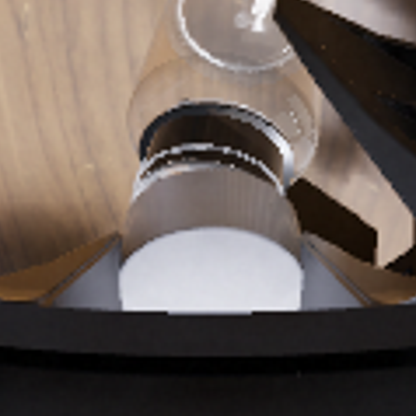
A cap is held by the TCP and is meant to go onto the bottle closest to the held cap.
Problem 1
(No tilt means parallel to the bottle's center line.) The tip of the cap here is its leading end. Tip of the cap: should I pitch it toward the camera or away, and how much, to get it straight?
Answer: Toward, 9°
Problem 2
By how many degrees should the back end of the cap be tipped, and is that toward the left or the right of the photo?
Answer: 7°, toward the left.
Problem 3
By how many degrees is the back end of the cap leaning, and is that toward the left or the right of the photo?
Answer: 7°, toward the right.
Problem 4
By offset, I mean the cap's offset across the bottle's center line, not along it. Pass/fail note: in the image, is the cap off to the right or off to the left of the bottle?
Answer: Off to the right
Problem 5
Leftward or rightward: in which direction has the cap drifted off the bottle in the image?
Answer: Rightward
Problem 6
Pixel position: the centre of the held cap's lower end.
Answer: (214, 234)
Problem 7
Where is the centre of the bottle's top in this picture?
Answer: (205, 217)
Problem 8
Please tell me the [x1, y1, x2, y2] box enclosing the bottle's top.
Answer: [130, 165, 281, 262]
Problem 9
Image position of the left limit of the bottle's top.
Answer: (129, 203)
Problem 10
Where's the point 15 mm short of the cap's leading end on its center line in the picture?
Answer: (215, 284)
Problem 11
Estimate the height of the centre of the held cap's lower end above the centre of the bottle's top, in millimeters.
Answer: 4.4 mm
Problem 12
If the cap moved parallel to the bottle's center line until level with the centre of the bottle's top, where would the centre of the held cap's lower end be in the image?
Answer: (217, 219)
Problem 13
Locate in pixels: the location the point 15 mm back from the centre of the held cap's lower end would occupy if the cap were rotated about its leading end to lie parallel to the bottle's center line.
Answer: (204, 290)
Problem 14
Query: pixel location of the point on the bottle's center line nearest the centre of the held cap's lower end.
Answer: (202, 232)
